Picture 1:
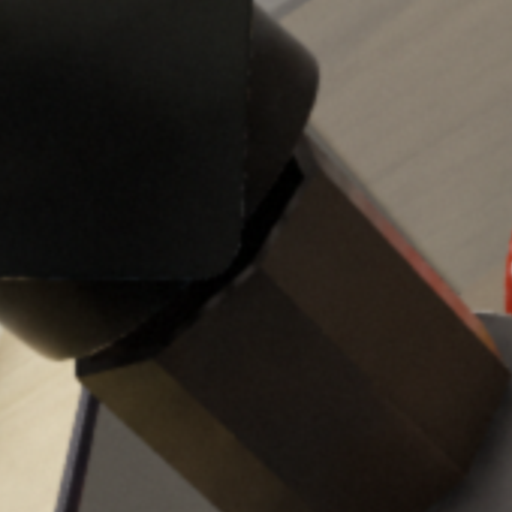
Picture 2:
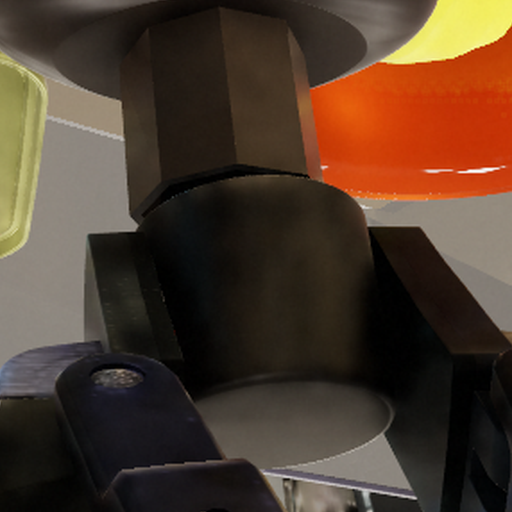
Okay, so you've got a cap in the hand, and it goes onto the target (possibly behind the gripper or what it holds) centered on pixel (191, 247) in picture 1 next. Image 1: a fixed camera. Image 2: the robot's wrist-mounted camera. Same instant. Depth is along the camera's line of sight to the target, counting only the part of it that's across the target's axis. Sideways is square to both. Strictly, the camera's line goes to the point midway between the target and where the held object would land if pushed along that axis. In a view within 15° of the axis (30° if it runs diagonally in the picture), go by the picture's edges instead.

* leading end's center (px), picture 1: [176, 200]
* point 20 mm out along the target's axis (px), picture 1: [2, 56]
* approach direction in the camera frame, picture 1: [0.62, 0.69, 0.37]
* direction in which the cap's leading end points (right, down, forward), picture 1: [0.67, 0.64, 0.39]
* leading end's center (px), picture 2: [247, 236]
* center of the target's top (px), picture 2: [228, 211]
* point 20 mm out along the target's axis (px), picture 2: [244, 358]
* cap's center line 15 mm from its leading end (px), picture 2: [261, 342]
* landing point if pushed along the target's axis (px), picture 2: [244, 218]
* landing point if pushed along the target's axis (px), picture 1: [199, 224]

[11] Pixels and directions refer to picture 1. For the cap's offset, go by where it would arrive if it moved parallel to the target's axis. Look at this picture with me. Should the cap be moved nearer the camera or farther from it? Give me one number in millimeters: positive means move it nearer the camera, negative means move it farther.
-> +3 mm

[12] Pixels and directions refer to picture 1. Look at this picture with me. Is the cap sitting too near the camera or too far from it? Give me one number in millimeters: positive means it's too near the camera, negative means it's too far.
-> -3 mm

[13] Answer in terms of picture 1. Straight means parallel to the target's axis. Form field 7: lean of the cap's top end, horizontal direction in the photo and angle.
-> Left, 4°

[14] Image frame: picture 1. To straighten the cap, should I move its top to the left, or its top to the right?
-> Top to the right

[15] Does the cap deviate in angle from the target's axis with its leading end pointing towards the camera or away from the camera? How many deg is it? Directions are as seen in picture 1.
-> 1° away

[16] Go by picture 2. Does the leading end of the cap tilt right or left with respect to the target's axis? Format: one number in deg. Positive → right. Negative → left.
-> -1
